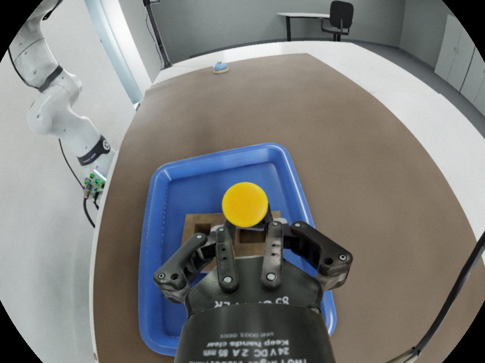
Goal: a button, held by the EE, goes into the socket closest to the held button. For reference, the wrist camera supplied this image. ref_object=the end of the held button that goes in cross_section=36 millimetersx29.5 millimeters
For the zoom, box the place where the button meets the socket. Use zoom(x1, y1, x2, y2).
zoom(190, 140, 310, 260)
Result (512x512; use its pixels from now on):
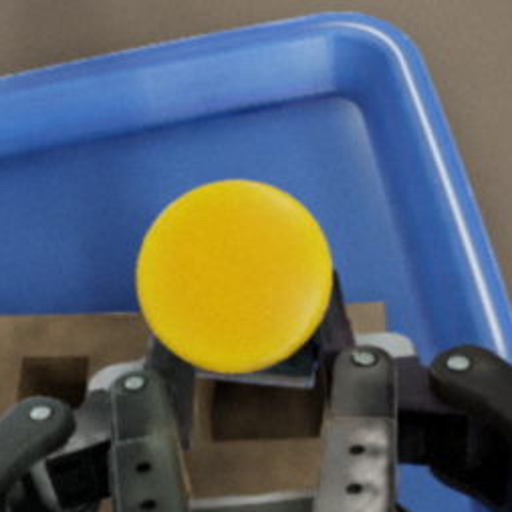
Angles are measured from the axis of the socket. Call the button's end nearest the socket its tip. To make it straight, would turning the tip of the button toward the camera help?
Yes
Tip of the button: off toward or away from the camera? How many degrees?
Away, 14.7°
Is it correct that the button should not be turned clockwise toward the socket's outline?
Yes
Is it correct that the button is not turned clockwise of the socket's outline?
No
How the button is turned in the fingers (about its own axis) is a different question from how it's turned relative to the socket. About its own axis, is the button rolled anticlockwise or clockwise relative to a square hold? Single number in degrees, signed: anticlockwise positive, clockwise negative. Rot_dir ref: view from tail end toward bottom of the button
-12.5
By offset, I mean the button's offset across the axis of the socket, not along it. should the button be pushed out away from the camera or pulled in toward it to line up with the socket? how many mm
pulled in toward the camera, 4.9 mm
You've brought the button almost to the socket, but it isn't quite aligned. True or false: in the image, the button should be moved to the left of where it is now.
True
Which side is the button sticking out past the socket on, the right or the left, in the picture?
right
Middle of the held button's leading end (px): (261, 335)
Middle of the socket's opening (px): (261, 387)
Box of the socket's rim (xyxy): [194, 335, 327, 440]
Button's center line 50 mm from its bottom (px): (245, 300)
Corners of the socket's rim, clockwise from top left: (199, 340), (324, 335), (327, 437), (194, 440)
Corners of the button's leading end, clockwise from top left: (207, 281), (327, 292), (317, 389), (194, 377)
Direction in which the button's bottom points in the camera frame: [0.12, 0.35, 0.93]
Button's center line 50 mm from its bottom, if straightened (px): (238, 247)
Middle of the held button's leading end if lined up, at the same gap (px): (250, 354)
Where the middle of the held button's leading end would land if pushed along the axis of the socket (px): (270, 369)
